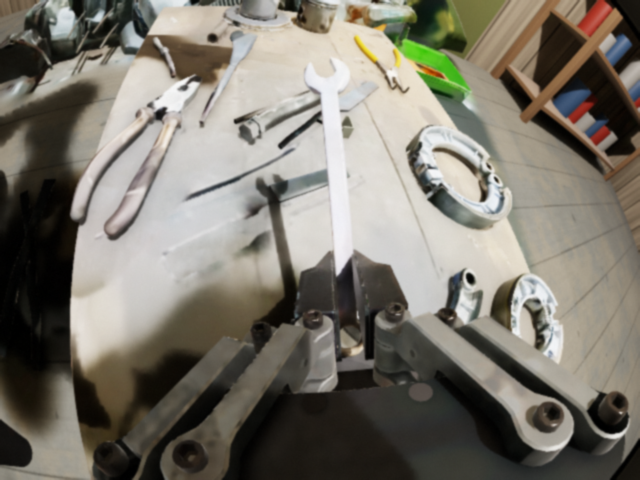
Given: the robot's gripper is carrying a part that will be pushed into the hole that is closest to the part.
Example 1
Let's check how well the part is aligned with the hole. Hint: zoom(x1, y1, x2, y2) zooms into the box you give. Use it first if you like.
zoom(260, 210, 460, 410)
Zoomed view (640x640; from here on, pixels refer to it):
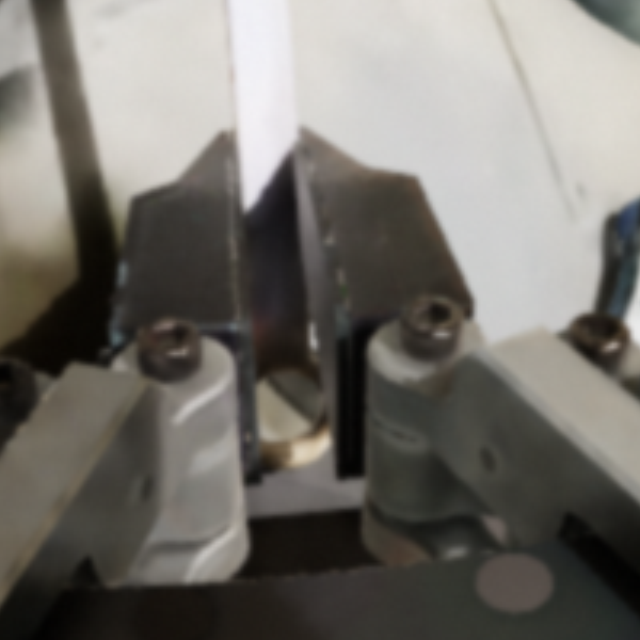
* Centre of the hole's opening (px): (283, 461)
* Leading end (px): (284, 463)
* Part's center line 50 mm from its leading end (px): (263, 109)
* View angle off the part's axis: 71 degrees
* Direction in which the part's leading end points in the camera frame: [0.06, 1.00, -0.07]
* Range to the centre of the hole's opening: 13.5 cm
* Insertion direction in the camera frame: [0.08, 0.99, -0.08]
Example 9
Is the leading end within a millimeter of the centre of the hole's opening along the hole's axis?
Yes
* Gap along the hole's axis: 0.3 mm
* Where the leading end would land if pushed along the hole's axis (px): (284, 465)
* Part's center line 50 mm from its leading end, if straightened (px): (256, 109)
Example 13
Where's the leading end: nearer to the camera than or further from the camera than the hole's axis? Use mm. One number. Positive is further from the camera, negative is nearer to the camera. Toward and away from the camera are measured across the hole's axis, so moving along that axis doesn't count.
-1.9
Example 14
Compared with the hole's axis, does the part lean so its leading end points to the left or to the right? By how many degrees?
Left, 1 degree
